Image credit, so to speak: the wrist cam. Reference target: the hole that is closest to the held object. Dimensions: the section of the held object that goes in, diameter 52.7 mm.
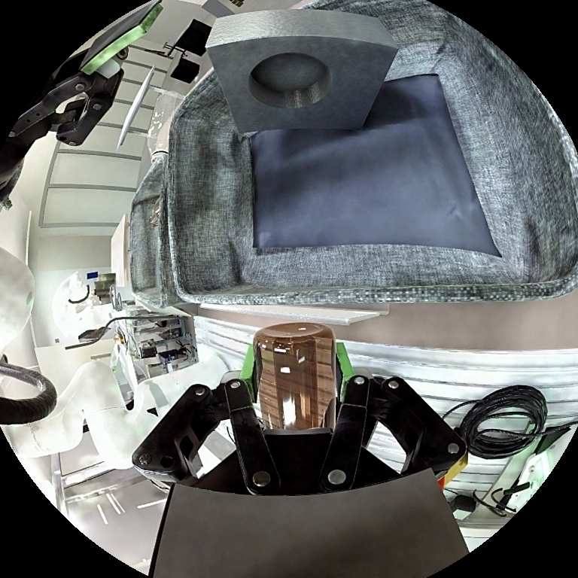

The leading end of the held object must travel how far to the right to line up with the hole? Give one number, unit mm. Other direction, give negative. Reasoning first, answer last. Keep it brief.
Leading end at (293, 328), hole at (290, 83)
Gap along the axis ≈ 156.7 mm
Pushed straight in, it lands at (280, 111)
Its miss has a component of 11.6 px to the left
Scale that way ≈ 1.46 px/mm
Offset = 11.6 / 1.46 = 7.9 mm
Final answer: +7.9
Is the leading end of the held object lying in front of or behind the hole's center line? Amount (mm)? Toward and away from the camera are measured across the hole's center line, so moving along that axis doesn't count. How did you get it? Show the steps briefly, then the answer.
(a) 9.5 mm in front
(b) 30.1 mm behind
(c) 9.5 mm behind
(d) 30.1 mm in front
Leading end at (293, 328), hole at (290, 83)
Gap along the axis ≈ 156.7 mm
Pushed straight in, it lands at (280, 111)
Its miss has a component of 27.7 px away from the viewer
Scale that way ≈ 0.92 px/mm
Offset = 27.7 / 0.92 = 30.1 mm
Final answer: b
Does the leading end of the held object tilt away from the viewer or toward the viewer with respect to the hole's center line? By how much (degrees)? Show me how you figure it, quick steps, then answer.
If it were straight, the held object would be seen about 104° from end-on
It's seen about 103° from end-on
Its back end leans 104 - 103 = 1° toward the viewer, so its leading end points away from the viewer
Final answer: Away, 1 degree
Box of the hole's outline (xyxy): [248, 52, 332, 108]
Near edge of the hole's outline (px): (288, 52)
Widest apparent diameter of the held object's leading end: 77 px
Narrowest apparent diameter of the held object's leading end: 17 px
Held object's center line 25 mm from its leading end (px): (295, 365)
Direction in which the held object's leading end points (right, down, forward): [-0.07, -1.00, -0.04]
